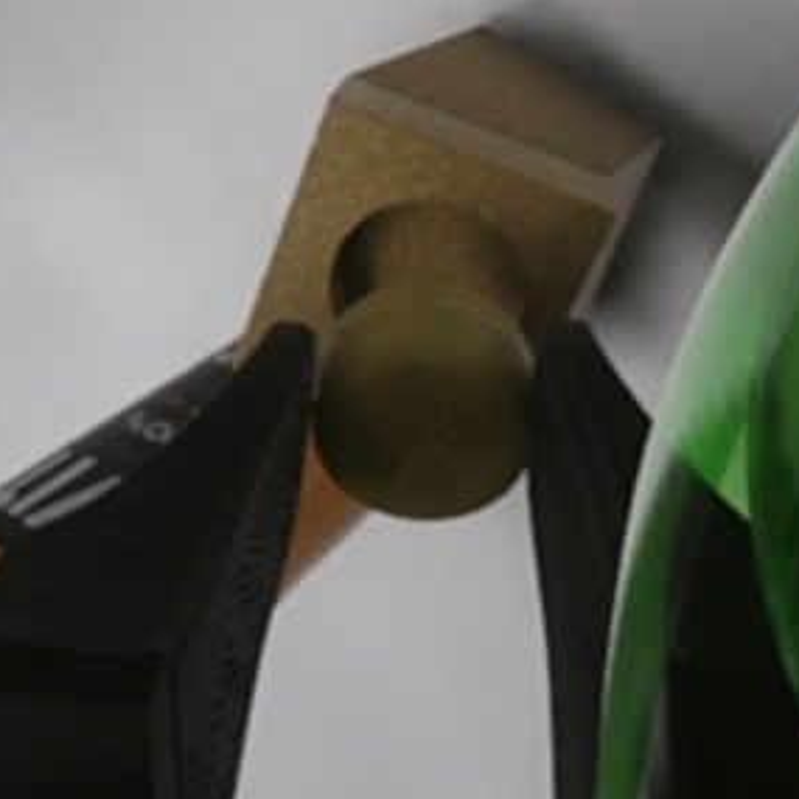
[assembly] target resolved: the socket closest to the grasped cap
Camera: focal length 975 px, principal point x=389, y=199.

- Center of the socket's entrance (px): x=426, y=292
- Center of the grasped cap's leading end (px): x=426, y=369
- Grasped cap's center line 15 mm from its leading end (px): x=422, y=438
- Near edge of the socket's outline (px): x=442, y=200
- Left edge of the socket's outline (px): x=329, y=274
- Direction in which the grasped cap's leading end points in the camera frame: [0.07, -0.47, 0.88]
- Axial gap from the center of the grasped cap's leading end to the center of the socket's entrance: 27.8 mm
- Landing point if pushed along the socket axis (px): x=438, y=293
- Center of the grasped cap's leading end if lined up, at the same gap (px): x=411, y=367
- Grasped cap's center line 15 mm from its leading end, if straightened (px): x=417, y=422

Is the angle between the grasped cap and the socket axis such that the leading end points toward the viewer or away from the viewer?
Toward

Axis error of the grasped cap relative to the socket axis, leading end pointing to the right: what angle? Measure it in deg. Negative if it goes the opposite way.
-4
